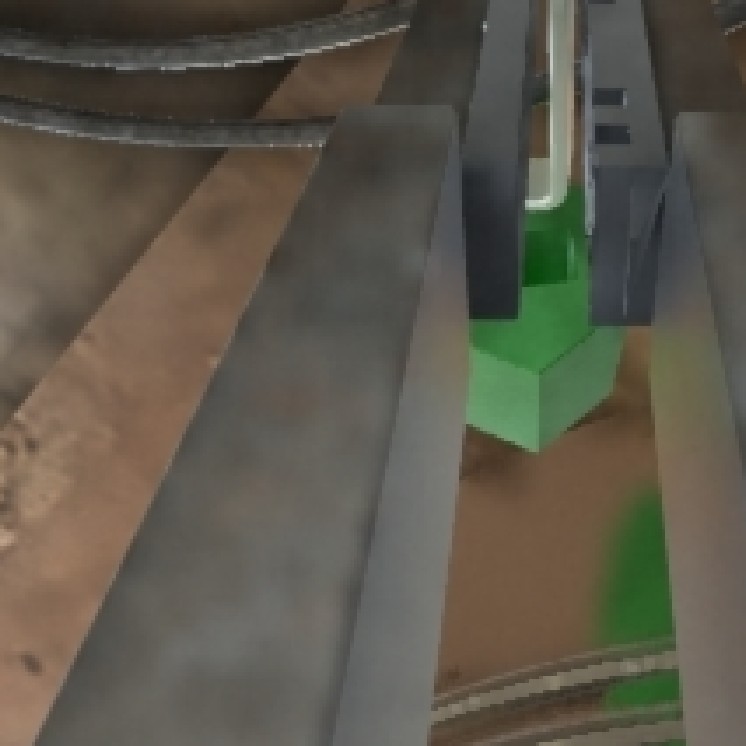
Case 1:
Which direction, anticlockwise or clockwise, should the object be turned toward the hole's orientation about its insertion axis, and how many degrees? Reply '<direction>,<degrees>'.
anticlockwise,15
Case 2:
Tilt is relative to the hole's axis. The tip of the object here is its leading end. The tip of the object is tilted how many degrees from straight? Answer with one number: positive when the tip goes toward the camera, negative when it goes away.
+8°
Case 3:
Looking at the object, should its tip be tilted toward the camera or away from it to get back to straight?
away
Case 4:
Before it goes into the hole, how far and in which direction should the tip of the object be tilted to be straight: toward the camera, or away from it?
8° away from the camera
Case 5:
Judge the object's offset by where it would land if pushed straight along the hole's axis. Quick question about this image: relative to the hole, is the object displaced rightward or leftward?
It's displaced leftward.
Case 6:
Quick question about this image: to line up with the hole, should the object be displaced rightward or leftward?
It should be displaced rightward.
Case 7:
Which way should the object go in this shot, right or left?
It should go right.
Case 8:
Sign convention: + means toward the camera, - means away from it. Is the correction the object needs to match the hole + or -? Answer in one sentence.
The correction is +.
